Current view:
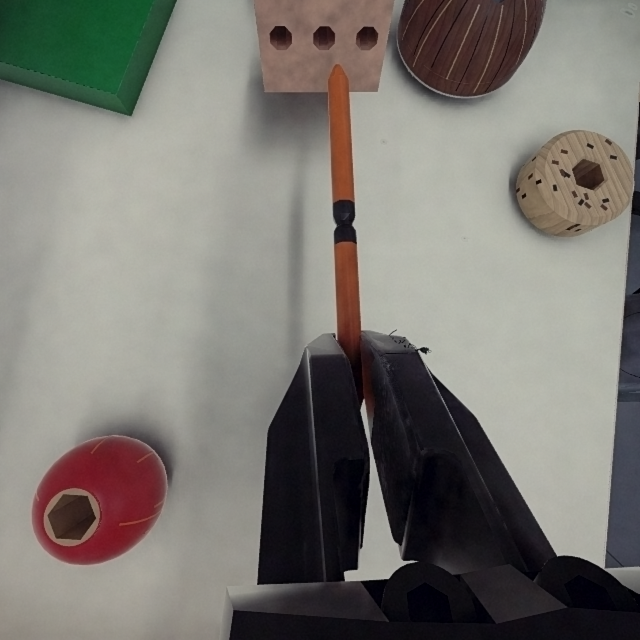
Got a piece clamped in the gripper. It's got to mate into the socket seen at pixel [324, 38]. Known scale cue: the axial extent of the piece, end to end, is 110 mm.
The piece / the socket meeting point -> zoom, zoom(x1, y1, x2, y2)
zoom(200, 0, 420, 220)
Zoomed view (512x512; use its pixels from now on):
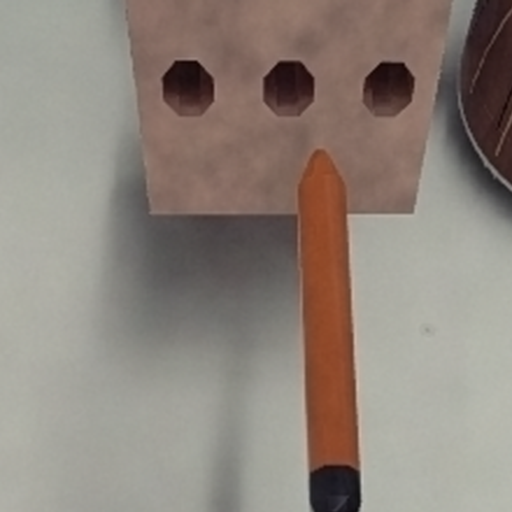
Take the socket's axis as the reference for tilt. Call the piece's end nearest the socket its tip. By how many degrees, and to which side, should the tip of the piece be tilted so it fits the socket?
2° to the left
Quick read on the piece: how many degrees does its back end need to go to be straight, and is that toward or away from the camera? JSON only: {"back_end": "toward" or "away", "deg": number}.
{"back_end": "toward", "deg": 10}
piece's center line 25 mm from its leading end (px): (326, 315)
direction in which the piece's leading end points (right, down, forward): [-0.03, -0.98, 0.19]
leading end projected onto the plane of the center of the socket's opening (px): (310, 50)
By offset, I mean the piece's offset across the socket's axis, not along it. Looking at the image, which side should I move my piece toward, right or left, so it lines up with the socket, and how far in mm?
Left, 3.7 mm
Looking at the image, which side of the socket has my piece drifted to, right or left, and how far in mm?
Right, 3.7 mm
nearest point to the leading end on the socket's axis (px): (296, 195)
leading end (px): (319, 157)
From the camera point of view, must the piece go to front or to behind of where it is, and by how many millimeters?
To behind, 5.0 mm
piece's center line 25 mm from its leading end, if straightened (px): (331, 288)
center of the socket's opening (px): (288, 89)
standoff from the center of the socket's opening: 23.9 mm
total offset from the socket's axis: 6.2 mm
